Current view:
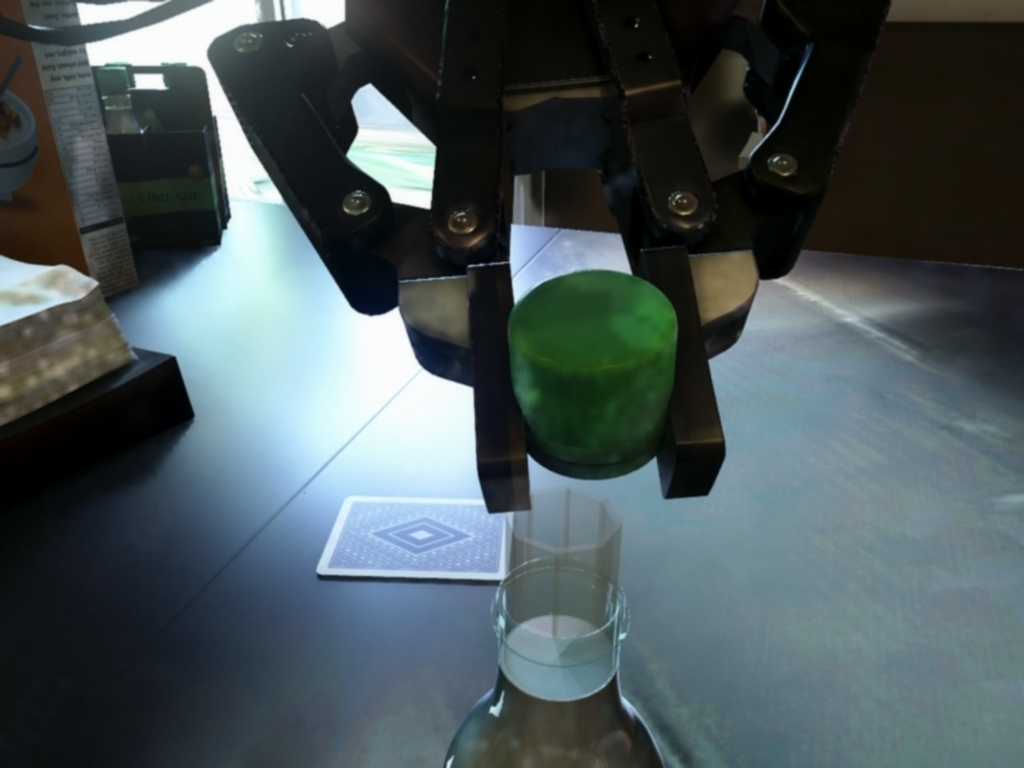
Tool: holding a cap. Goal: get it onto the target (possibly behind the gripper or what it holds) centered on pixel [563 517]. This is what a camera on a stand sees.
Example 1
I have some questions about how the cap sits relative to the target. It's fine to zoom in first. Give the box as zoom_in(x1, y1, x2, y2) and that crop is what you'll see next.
zoom_in(360, 180, 800, 620)
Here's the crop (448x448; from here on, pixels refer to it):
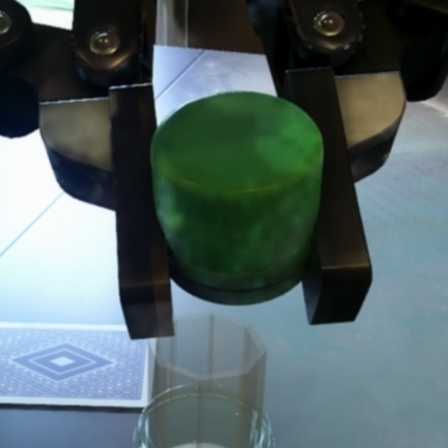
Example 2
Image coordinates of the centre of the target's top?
(207, 343)
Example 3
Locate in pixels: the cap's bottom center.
(236, 248)
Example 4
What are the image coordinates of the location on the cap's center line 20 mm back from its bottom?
(235, 152)
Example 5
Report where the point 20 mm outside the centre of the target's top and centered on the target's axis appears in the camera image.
(210, 242)
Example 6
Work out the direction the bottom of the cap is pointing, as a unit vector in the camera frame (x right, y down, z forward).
[0.07, 0.73, 0.68]
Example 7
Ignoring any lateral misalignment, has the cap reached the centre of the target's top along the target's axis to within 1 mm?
No
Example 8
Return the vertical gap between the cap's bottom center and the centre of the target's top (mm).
19 mm
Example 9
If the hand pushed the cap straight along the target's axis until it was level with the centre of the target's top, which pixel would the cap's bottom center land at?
(232, 346)
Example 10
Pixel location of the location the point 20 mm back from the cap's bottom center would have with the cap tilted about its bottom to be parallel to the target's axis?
(241, 133)
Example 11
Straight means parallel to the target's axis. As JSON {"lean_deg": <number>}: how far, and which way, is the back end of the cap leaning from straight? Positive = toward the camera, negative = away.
{"lean_deg": 17}
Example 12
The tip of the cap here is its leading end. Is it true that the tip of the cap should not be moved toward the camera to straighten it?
No
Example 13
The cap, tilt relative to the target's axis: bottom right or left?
Right
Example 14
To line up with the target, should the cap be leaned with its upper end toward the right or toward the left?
Its upper end should be leaned toward the right.
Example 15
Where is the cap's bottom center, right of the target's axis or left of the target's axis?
Right
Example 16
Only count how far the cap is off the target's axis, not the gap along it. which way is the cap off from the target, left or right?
right
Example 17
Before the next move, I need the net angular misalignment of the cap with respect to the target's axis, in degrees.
17°
